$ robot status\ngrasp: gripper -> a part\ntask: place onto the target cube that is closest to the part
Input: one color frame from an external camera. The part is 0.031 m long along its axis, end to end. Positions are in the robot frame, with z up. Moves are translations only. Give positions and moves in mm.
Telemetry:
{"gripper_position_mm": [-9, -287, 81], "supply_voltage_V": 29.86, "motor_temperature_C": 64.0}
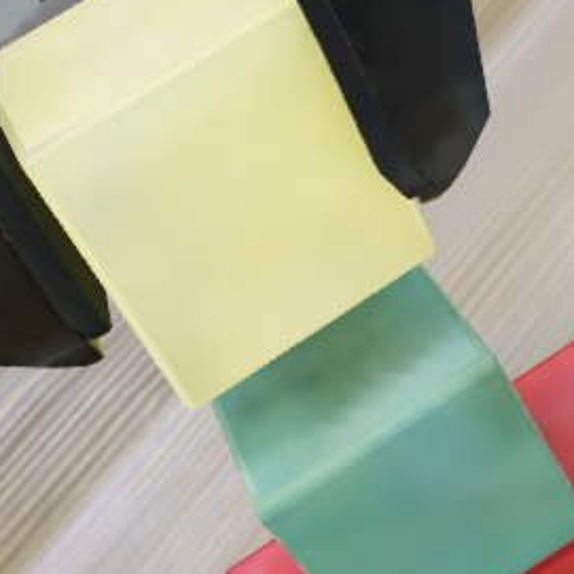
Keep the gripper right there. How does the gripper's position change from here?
[0, 0, 0]
